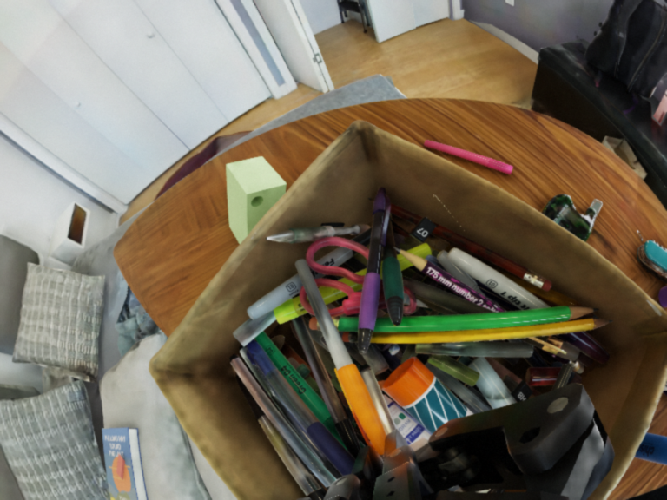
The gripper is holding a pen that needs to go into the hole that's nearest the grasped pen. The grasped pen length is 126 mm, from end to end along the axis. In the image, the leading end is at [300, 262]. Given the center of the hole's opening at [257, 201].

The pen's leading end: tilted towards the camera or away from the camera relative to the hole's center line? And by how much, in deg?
5 degrees away

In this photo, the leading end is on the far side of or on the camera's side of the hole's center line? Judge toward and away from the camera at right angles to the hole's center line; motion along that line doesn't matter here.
Far side

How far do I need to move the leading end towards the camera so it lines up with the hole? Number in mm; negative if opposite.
3.1

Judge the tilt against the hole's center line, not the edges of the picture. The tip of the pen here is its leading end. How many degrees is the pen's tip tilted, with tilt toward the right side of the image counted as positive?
12°

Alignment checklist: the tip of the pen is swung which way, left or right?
right

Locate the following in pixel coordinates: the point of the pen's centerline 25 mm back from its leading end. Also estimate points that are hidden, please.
[313, 293]

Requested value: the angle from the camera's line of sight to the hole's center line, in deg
45

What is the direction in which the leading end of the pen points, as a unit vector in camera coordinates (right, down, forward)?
[-0.37, -0.74, 0.56]

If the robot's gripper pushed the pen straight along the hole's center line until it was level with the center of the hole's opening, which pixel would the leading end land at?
[257, 204]

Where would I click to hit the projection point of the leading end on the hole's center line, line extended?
[299, 259]

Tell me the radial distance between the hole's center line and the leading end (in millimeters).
3.2
